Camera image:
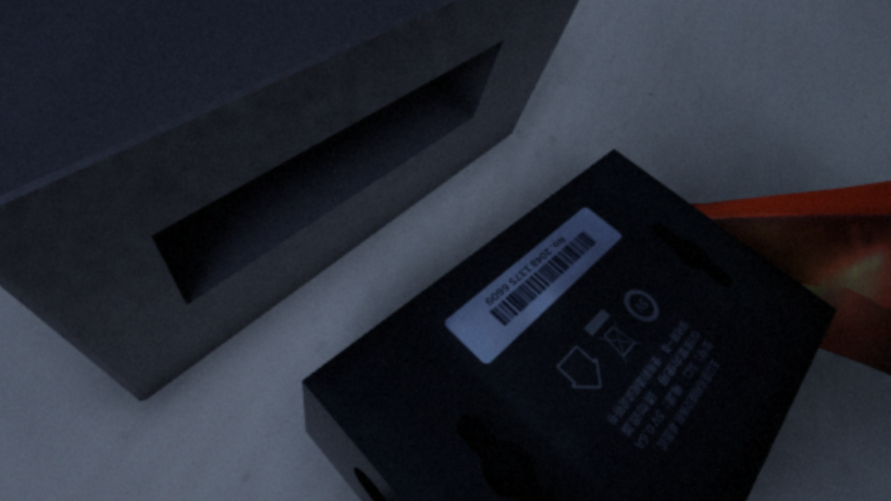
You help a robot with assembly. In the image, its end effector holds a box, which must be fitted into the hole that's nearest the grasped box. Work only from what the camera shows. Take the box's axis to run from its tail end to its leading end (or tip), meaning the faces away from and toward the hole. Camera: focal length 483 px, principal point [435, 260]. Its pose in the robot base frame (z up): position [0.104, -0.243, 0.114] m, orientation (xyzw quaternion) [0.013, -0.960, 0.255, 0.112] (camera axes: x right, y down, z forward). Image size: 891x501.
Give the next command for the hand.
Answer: Tilt the box's tail end 6° further from the camera, pivoting on its leading end. Twist it 3° anticlockwise, as seen from its tail end. Shift the box 1 mm toward the top of the picture and 3 mm nearer to the camera. Then slide it straight in.

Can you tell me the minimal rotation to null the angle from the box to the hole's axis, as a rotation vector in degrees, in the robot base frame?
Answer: [-4, -4, 3]

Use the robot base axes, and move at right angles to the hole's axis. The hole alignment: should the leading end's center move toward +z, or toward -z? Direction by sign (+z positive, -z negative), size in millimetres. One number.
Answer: 3

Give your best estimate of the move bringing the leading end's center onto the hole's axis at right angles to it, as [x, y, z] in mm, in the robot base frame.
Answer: [0.8, 0.8, 2.9]

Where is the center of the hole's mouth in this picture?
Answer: [362, 158]

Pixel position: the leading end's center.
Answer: [480, 271]

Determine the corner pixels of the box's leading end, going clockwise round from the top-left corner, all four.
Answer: [301, 380], [614, 148], [570, 215], [305, 431]

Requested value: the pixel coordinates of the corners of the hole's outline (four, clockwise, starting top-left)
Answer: [151, 235], [503, 40], [473, 117], [186, 304]

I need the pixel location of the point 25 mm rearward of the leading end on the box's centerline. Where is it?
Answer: [580, 363]

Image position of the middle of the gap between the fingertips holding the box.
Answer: [554, 357]

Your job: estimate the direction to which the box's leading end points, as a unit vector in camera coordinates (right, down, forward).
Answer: [-0.69, -0.65, 0.31]

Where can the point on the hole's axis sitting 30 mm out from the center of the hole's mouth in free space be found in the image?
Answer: [470, 257]

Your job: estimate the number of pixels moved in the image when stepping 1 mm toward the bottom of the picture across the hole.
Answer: 4.9

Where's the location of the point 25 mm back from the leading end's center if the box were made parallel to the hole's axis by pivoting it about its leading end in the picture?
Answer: [578, 363]

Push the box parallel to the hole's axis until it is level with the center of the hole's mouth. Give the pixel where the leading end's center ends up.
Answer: [364, 164]

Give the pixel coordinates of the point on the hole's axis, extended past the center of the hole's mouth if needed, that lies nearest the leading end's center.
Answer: [481, 267]

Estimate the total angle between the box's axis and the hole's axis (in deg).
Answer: 6
